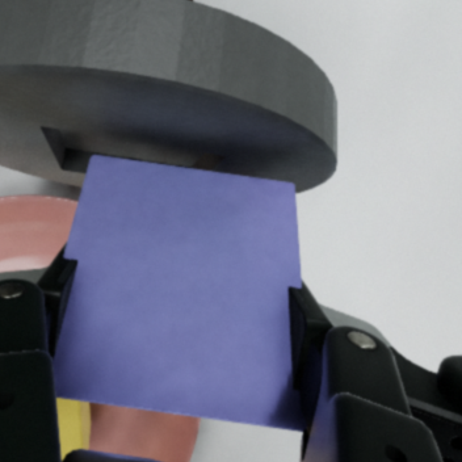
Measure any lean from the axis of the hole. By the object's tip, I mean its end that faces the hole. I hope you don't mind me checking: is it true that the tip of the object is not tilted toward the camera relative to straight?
Yes
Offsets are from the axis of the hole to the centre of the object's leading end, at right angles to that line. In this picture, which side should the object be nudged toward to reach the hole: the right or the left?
It should be nudged toward the left.
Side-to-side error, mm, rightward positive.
21 mm
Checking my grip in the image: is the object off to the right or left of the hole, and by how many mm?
Right, 21 mm
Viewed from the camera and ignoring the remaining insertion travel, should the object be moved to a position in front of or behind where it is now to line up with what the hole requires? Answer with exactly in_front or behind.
behind
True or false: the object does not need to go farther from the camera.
False
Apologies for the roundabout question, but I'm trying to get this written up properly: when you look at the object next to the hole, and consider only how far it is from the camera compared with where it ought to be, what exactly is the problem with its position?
It's too close to the camera
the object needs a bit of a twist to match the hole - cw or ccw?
cw
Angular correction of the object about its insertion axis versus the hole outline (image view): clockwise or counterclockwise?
clockwise
